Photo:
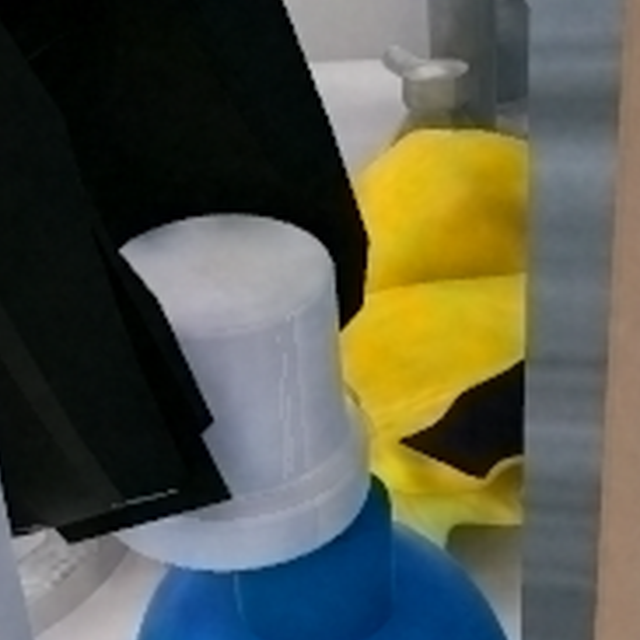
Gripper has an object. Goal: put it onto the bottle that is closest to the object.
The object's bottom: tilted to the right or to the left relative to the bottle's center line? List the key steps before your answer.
Bottom at (231, 485)
20 mm back along its center line: (216, 301)
If it were straight, that would be at (209, 296)
The difference has a component of 7.0 px to the right
At about 11.66 px/mm, that's 7.0 / 11.66 = 0.6 mm
Its rear end leans asin(0.6 / 20) = 2° that way, so its bottom points to the left
So: Left

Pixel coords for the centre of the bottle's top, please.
(307, 500)

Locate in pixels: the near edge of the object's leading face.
(236, 574)

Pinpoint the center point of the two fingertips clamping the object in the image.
(215, 443)

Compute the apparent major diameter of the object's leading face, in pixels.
273

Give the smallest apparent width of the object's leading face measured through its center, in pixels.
165

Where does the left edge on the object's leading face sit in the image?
(96, 495)

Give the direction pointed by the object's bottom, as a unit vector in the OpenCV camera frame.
[0.14, 0.80, 0.59]

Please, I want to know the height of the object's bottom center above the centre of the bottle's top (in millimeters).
3.4

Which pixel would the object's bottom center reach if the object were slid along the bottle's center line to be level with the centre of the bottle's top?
(234, 514)
